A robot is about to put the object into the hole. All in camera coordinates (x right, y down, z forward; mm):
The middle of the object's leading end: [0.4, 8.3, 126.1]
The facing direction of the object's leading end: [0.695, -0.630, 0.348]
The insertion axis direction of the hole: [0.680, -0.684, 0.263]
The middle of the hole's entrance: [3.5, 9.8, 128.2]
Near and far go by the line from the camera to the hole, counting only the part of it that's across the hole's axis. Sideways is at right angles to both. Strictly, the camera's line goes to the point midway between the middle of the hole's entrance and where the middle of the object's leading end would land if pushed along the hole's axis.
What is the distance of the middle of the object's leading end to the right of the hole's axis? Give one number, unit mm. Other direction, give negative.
-3.1
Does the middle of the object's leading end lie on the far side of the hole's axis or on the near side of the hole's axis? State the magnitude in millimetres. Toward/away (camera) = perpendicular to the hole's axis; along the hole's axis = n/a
Near side, 2.0 mm
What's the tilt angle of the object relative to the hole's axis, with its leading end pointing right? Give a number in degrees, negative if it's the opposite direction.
2
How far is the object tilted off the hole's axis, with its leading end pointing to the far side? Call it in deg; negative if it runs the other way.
5
